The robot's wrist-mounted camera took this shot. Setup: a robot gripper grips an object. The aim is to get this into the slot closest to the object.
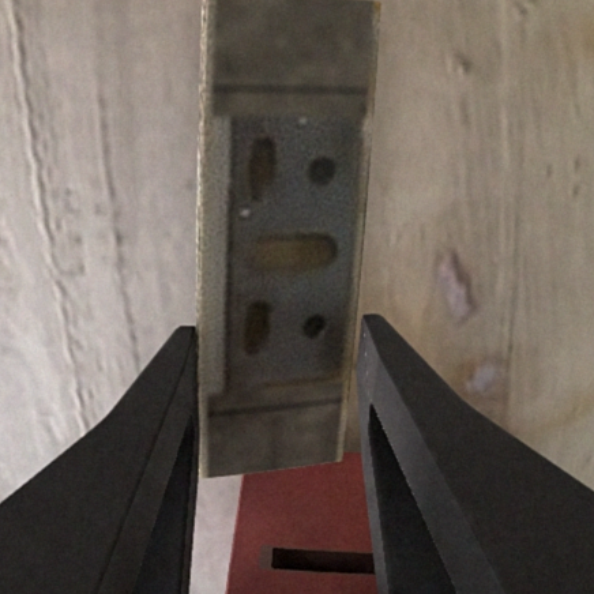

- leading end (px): (270, 466)
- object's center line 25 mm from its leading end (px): (276, 347)
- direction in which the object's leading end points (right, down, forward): [-0.05, 0.97, 0.26]
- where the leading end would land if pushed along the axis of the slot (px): (265, 527)
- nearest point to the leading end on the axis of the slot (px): (362, 502)
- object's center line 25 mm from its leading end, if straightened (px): (280, 349)

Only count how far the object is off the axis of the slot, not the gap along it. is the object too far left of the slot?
yes

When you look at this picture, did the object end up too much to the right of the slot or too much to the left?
left

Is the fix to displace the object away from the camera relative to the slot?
No

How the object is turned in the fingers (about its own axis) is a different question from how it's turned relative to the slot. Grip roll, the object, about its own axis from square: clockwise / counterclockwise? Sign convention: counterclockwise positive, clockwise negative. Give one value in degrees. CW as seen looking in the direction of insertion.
15

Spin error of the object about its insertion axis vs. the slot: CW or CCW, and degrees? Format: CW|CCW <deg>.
CCW 18

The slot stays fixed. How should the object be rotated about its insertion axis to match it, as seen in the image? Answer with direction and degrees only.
clockwise 18 degrees
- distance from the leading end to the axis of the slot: 18.5 mm
